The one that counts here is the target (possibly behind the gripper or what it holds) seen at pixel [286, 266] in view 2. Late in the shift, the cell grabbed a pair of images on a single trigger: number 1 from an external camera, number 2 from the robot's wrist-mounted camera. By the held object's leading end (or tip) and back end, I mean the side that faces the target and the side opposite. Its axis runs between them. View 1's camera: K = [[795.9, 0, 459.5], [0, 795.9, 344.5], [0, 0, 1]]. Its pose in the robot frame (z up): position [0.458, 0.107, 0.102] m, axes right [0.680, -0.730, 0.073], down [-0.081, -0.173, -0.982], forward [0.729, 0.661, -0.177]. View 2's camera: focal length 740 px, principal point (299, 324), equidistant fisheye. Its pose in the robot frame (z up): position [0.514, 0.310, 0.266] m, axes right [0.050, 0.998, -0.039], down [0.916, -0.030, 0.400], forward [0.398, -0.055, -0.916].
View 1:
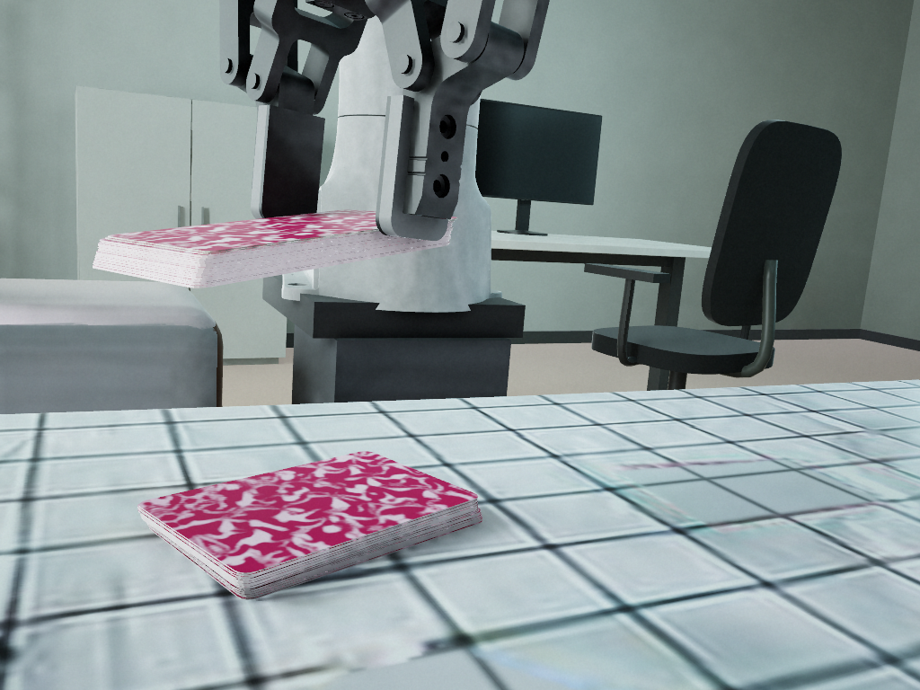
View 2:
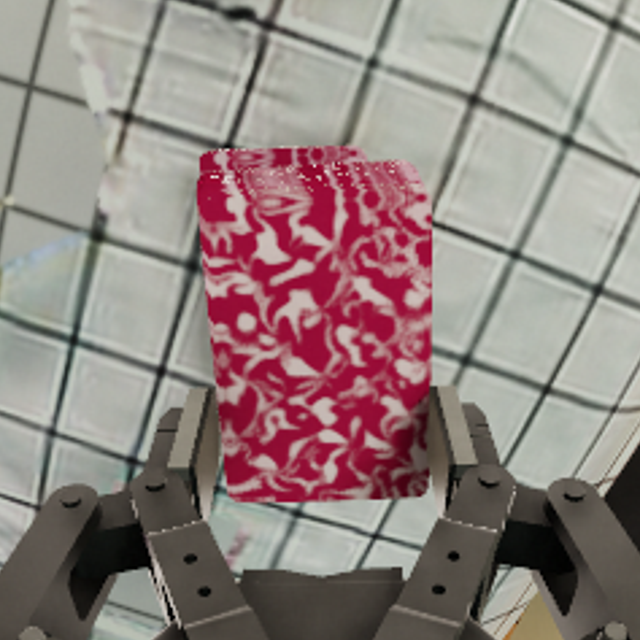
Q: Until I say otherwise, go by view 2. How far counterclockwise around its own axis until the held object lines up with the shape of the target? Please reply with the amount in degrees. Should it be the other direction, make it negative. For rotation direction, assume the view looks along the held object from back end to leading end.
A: -1
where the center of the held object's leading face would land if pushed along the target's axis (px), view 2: (320, 246)
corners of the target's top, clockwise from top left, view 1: (131, 502), (366, 448), (484, 495), (242, 576)

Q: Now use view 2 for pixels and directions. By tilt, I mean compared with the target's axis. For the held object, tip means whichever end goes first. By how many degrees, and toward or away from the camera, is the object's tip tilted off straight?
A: 7 degrees, away from the camera.

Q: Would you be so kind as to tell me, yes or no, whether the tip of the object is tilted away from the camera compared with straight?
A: Yes
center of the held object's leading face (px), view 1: (281, 255)
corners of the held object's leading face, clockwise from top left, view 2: (195, 172), (417, 159), (423, 466), (226, 476)

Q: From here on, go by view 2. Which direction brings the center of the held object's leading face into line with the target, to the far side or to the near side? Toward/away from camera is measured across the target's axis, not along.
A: far side
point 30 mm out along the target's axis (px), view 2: (281, 296)
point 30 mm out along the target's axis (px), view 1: (321, 404)
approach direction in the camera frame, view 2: [0.04, -0.40, 0.92]
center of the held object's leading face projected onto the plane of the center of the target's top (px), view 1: (273, 491)
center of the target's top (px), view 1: (317, 499)
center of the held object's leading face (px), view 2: (316, 327)
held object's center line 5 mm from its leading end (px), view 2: (316, 333)
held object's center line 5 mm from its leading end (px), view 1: (279, 237)

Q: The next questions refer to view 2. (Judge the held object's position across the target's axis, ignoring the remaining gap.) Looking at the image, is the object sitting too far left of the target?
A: No

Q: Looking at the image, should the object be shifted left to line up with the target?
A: Yes

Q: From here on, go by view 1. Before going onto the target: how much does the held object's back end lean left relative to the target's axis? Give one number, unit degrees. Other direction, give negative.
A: +6

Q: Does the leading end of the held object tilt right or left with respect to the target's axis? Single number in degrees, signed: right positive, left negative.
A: +6
